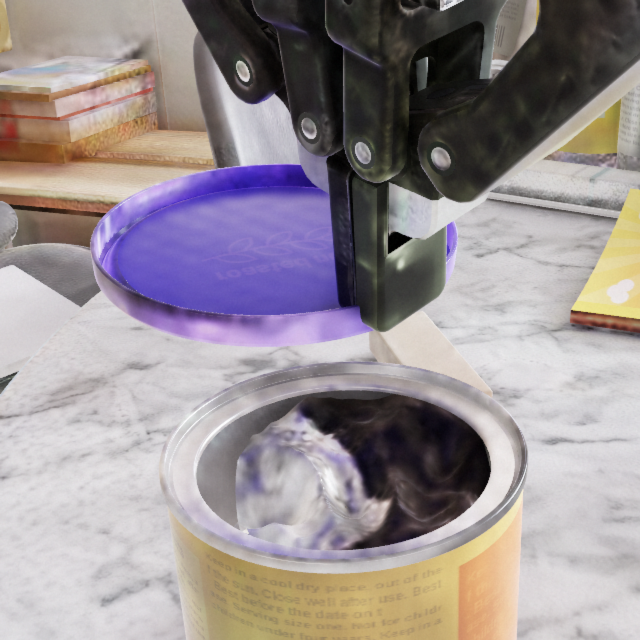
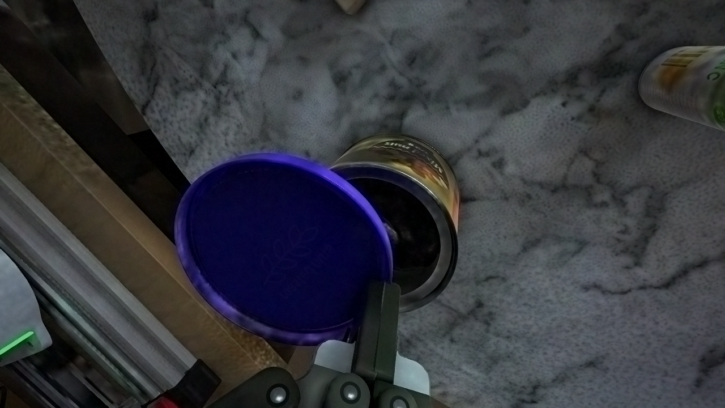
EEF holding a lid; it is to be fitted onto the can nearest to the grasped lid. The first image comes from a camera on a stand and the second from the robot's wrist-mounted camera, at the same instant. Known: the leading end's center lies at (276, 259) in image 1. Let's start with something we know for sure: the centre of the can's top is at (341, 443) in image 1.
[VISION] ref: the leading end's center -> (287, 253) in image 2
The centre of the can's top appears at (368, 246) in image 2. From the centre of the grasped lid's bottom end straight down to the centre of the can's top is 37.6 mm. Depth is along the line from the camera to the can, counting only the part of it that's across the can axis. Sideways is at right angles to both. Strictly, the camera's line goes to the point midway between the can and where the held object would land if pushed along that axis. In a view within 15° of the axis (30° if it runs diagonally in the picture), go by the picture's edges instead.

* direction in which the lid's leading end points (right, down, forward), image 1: [0.01, 0.87, 0.49]
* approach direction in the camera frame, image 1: [0.05, 0.91, 0.41]
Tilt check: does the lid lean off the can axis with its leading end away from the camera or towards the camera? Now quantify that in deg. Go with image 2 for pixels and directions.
0°
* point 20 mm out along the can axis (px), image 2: (357, 269)
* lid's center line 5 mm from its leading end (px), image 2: (282, 260)
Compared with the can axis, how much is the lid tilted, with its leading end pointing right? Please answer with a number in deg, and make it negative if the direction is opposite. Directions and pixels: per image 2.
-5
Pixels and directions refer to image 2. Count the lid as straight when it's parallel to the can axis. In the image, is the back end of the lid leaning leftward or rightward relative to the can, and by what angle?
Rightward, 5°
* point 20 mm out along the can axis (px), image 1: (337, 368)
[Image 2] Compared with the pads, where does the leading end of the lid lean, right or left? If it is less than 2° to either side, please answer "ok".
right
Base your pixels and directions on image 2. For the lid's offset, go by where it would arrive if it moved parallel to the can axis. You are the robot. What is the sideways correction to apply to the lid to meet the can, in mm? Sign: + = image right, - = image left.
+28.4 mm
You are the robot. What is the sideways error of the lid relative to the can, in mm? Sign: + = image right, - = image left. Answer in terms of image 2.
-28.4 mm
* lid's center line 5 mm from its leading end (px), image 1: (275, 240)
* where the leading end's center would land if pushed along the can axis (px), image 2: (321, 214)
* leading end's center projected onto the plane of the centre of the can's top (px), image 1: (286, 395)
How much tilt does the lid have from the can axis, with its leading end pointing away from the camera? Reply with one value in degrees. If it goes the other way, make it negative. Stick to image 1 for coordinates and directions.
5
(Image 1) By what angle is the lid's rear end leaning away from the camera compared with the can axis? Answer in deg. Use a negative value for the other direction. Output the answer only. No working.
-5
